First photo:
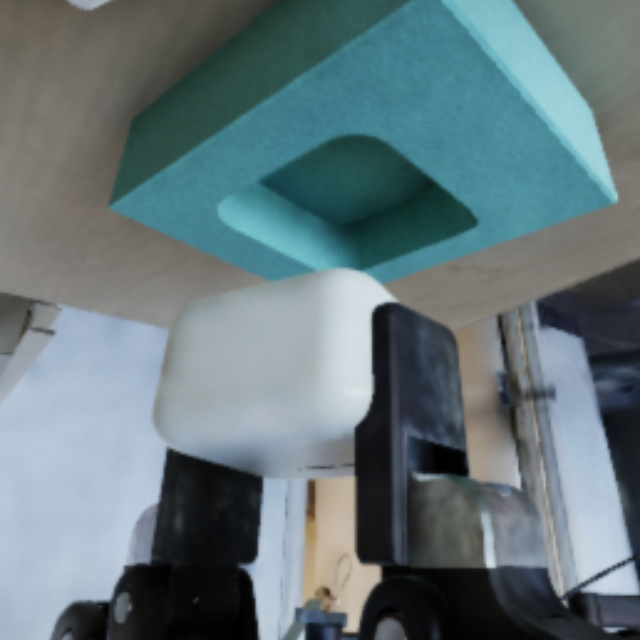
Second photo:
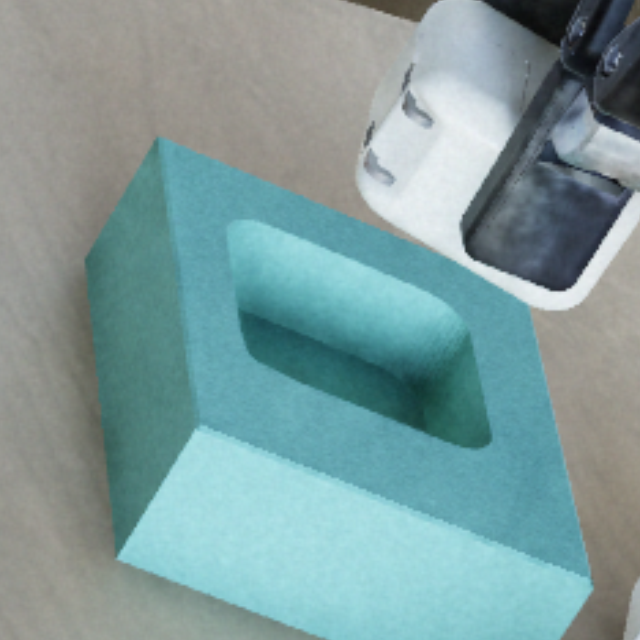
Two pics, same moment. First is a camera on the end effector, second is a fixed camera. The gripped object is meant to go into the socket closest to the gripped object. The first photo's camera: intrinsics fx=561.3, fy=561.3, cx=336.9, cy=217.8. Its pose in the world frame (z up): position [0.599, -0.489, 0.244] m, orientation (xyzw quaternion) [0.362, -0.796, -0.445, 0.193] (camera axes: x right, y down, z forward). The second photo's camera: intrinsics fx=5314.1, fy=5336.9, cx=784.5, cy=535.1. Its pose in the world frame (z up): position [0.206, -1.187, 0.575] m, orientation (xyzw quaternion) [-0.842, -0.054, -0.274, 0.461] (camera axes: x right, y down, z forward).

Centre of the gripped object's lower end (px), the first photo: [313, 317]
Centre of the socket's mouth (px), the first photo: [346, 218]
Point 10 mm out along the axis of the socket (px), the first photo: [346, 254]
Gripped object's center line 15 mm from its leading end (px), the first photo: [309, 388]
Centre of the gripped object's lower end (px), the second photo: [463, 216]
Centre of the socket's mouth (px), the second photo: [358, 332]
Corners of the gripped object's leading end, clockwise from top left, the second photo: [375, 108], [570, 224], [553, 327], [350, 207]
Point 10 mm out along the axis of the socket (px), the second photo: [386, 288]
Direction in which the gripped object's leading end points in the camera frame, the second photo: [-0.54, 0.73, 0.42]
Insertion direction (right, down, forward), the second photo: [-0.51, 0.75, 0.43]
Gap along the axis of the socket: 26.7 mm
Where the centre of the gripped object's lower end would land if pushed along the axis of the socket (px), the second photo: [388, 335]
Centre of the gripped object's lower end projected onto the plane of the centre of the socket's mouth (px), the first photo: [317, 212]

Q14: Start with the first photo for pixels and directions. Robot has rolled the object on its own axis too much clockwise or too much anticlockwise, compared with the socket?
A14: clockwise

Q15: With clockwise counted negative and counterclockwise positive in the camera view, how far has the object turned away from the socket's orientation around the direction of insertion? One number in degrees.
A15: -13°

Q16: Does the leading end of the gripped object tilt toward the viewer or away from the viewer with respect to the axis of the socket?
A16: Away

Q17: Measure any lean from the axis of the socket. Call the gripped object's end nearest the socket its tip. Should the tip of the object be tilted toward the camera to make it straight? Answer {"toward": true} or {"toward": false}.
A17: {"toward": true}

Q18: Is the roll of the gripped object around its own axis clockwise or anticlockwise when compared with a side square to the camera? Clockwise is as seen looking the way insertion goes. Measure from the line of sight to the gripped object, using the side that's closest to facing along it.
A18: Anticlockwise

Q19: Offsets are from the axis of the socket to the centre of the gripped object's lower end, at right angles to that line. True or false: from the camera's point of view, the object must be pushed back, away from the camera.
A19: True

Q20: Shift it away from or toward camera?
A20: Away
